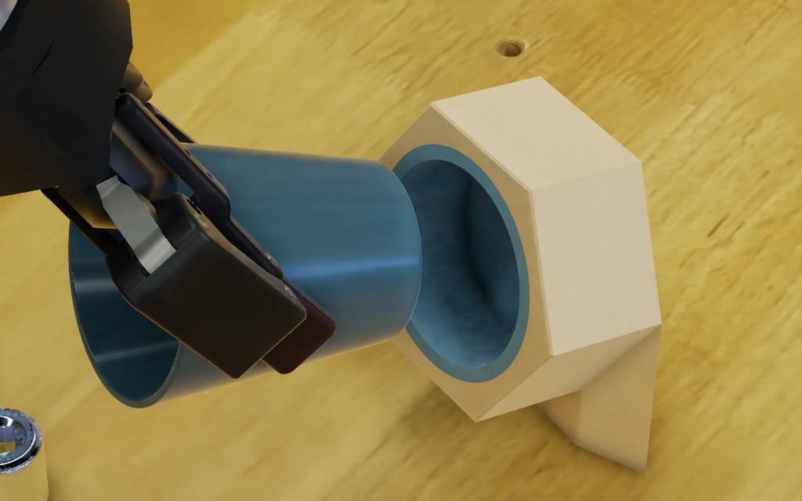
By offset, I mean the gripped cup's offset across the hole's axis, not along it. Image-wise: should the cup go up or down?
Down

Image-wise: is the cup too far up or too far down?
Too far up

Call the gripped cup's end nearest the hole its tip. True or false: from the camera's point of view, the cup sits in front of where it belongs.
False

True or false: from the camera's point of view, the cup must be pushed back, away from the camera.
False

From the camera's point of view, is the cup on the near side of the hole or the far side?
The far side.

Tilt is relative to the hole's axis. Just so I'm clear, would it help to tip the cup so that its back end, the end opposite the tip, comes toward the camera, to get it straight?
Yes

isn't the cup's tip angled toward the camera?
yes

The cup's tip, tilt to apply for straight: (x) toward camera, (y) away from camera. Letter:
y

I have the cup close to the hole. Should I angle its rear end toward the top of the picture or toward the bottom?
Bottom

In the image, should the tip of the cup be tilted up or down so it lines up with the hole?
up

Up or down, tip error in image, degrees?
Down 8°
